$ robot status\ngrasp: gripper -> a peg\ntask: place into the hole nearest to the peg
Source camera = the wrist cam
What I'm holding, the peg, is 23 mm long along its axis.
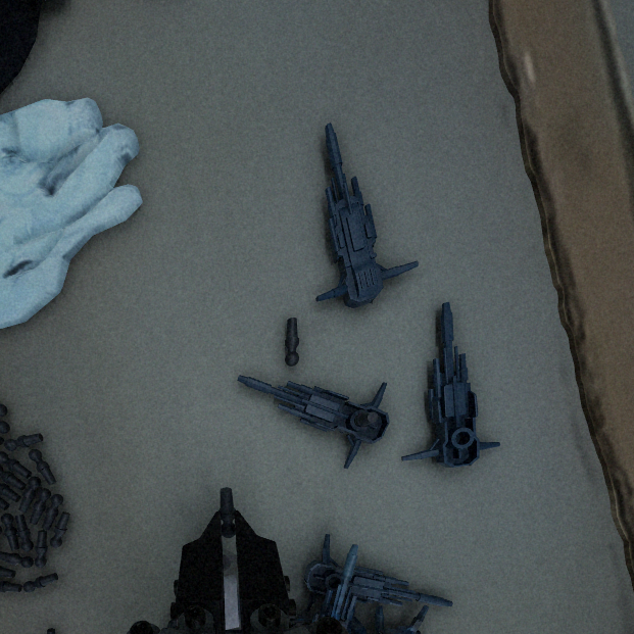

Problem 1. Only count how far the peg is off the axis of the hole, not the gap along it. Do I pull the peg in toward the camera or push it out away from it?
Pull it in toward the camera, 3.1 mm.
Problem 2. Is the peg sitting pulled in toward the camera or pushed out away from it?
Pushed out away from the camera, 3.1 mm.
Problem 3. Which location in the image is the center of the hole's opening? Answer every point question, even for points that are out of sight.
[216, 562]
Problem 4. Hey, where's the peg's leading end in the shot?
[228, 536]
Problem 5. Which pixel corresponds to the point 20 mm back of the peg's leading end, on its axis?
[226, 496]
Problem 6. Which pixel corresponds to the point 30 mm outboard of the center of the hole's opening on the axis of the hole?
[211, 504]
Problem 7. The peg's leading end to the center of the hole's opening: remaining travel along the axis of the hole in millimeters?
11.5 mm
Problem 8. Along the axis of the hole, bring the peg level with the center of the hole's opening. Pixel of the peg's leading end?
[230, 557]
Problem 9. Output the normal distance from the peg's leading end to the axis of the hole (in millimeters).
6.9 mm
